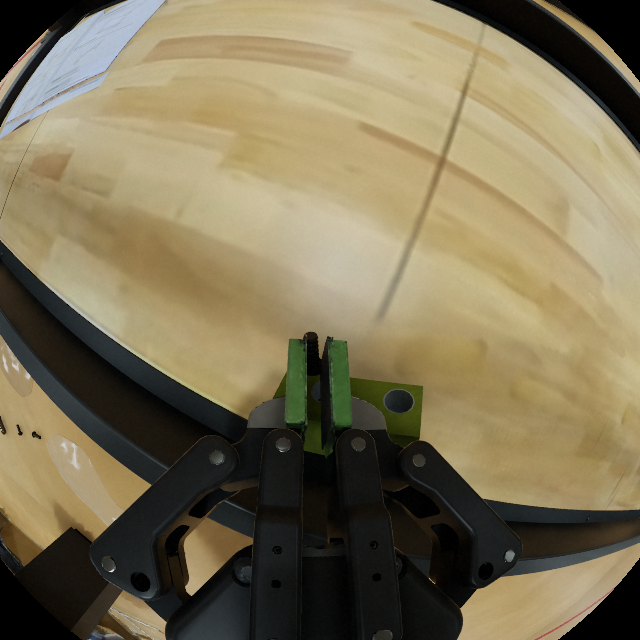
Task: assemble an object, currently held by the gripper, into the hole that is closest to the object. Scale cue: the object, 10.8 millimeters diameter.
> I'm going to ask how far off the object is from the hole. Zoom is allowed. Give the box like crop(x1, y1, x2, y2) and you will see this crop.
crop(270, 320, 370, 420)
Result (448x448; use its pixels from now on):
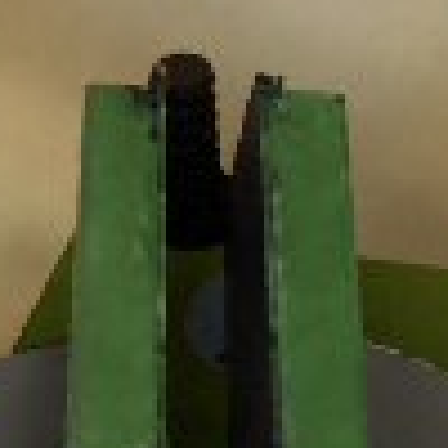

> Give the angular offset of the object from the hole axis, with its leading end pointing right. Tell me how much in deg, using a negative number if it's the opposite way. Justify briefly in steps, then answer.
Leading end at [192, 228]
10 mm back along its center line: [187, 151]
If it were straight, that would be at [179, 153]
The difference has a component of 8.3 px right
At about 11.0 px/mm, that's 8.3 / 11.0 = 0.8 mm
Its tail end leans asin(0.8 / 10) = 5° that way, so its leading end points left
=> -5

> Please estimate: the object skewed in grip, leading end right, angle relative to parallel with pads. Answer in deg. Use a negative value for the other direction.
9

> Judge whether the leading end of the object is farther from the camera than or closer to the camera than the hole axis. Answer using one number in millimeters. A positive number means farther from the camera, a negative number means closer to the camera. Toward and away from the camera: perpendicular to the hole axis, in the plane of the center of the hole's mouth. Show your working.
Leading end at [192, 228], hole at [251, 317]
Gap along the axis ≈ 11.5 mm
Pushed straight in, it lands at [206, 304]
Its miss has a component of 19.7 px farther from the camera
Scale that way ≈ 7.44 px/mm
Offset = 19.7 / 7.44 = 2.6 mm
=> 2.6

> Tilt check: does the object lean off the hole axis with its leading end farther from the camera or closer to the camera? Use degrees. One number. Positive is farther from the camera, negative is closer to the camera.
-1
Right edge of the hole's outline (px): [313, 306]
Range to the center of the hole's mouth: 12.6 cm
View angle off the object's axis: 45°
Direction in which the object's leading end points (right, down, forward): [0.03, 0.82, 0.57]
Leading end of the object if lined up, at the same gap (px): [240, 240]
